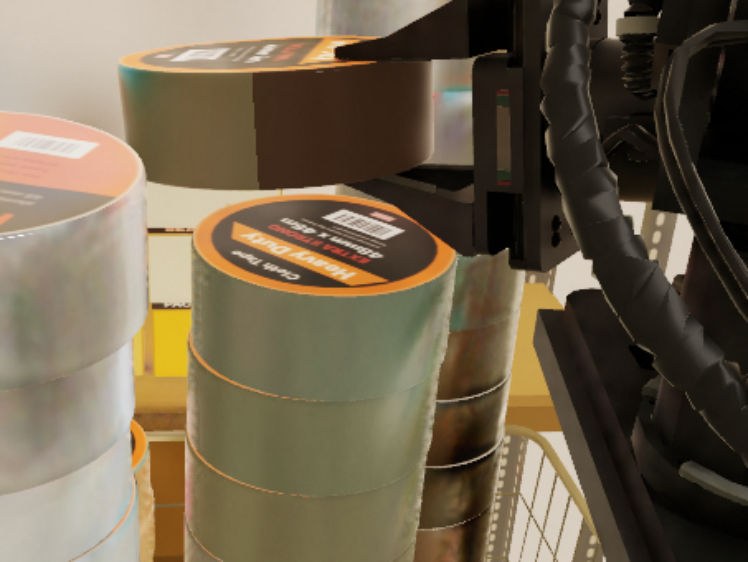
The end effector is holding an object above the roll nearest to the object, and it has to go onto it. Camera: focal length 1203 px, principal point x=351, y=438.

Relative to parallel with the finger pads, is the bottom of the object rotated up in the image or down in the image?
Down
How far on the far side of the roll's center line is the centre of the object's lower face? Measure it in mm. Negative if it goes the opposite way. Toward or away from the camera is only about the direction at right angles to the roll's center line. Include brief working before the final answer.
Bottom at x=281, y=159, roll at x=324, y=239
Gap along the axis ≈ 43.5 mm
Pushed straight on, it lands at x=278, y=251
Its miss has a component of 14.2 px towards the camera
Scale that way ≈ 0.83 px/mm
Offset = 14.2 / 0.83 = 17.1 mm
Answer: -17.1
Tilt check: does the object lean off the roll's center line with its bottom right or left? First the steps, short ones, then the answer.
Bottom at x=281, y=159
30 mm back along its center line: x=277, y=88
If it were straight, that would be at x=283, y=90
The difference has a component of 7.0 px left
At about 2.34 px/mm, that's 7.0 / 2.34 = 3.0 mm
Its top leans asin(3.0 / 30) = 6° that way, so its bottom points right
Answer: Right
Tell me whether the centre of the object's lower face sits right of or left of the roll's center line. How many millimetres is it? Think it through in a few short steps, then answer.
Bottom at x=281, y=159, roll at x=324, y=239
Gap along the axis ≈ 43.5 mm
Pushed straight on, it lands at x=278, y=251
Its miss has a component of 46.3 px left
Scale that way ≈ 2.16 px/mm
Offset = 46.3 / 2.16 = 21.4 mm
Answer: Left, 21.4 mm
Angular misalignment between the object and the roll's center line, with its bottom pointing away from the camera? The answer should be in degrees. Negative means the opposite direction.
-8
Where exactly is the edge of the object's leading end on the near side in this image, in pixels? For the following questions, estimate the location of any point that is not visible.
x=274, y=191
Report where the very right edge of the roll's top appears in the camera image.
x=456, y=247
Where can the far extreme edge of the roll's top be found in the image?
x=325, y=193
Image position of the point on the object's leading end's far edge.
x=287, y=133
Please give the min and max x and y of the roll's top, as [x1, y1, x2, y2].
[192, 193, 455, 295]
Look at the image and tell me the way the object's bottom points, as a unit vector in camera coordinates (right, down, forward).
[0.04, 0.91, 0.40]
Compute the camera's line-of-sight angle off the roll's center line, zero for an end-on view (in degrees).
68°
